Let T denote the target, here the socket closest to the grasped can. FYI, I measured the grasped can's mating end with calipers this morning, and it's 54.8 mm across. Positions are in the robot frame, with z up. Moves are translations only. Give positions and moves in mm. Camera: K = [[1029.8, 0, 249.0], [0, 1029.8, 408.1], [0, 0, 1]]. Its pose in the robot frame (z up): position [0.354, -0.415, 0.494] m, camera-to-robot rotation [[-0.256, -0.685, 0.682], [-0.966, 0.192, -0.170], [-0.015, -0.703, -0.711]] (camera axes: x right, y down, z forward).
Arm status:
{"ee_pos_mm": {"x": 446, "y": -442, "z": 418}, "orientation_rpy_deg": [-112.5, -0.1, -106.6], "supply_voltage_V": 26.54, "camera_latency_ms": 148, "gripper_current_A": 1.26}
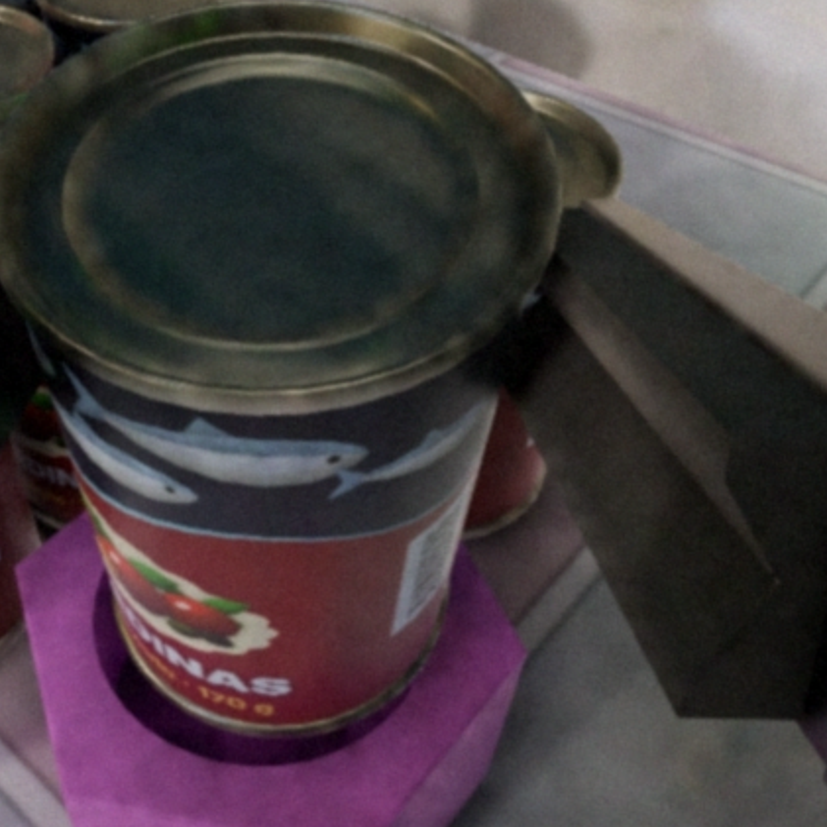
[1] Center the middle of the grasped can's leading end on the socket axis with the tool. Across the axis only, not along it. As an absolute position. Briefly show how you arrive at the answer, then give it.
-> Now at {"x": 446, "y": -442, "z": 418}
Move by {"x": 1, "y": 3, "z": 0}
x: 446 + 1 = 447
y: -442 + 3 = -439
z: 418 + 0 = 418
=> {"x": 447, "y": -439, "z": 418}
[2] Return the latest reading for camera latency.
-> 148 ms
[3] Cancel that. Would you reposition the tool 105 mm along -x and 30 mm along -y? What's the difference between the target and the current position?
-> {"x": -105, "y": -30, "z": 0}
